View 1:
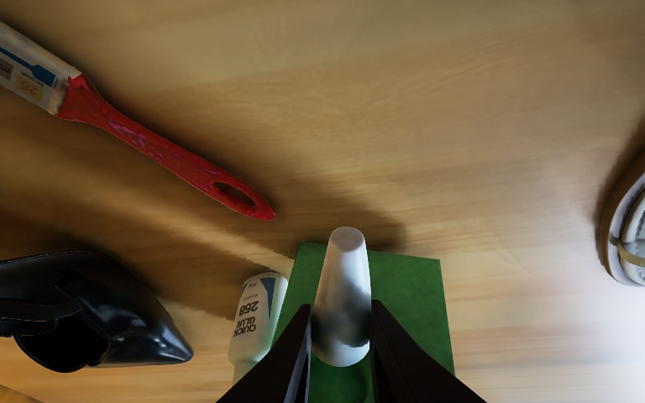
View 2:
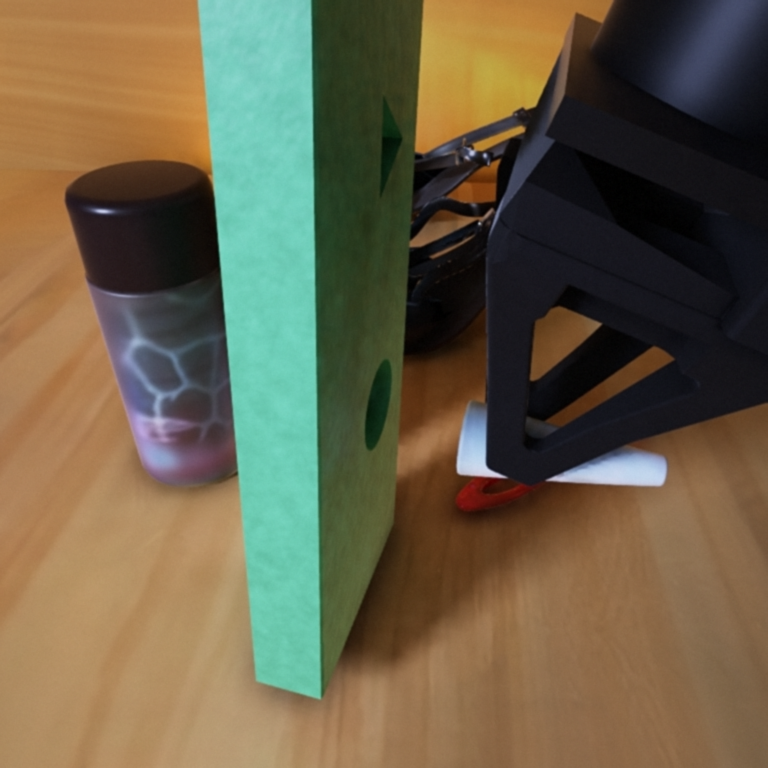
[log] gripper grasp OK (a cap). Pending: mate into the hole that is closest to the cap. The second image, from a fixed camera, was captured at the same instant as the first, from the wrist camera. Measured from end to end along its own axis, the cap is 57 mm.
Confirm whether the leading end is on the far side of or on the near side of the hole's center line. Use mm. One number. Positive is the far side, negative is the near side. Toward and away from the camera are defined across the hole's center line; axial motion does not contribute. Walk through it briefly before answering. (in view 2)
View 2: leading end at (463,436), hole at (379,404)
View 1: leading end at (339,336), hole at (334,378)
Let g be the gap along the axis, d the offset away from view 2's camera, and s the offset downward in view 2
s ≈ 4.9 mm
In view 2 it looks 26.4 mm out along the axis: 0.98 g + 0.22 d = 26.4
In view 1 it looks 0.4 mm across the axis (right is positive): -0.83 d + 0.56 s = 0.4
Solving: g = 26.3 mm, d = 2.8 mm
Answer: 2.8
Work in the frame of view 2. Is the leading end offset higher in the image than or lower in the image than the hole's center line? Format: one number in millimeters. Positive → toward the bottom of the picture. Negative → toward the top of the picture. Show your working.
Leading end at (463,436), hole at (379,404)
Gap along the axis ≈ 26.4 mm
Pushed straight in, it lands at (378,421)
Its miss has a component of 16.1 px toward the bottom of the picture
Scale that way ≈ 3.29 px/mm
Offset = 16.1 / 3.29 = 4.9 mm
Answer: 4.9
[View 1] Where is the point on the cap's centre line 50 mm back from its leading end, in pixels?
(345,253)
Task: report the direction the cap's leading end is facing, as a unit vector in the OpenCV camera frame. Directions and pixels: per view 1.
[0.00, 0.73, 0.68]
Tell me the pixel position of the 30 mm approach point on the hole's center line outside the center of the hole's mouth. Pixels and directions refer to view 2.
(477,421)
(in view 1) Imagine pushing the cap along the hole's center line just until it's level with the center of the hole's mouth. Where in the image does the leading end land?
(336,364)
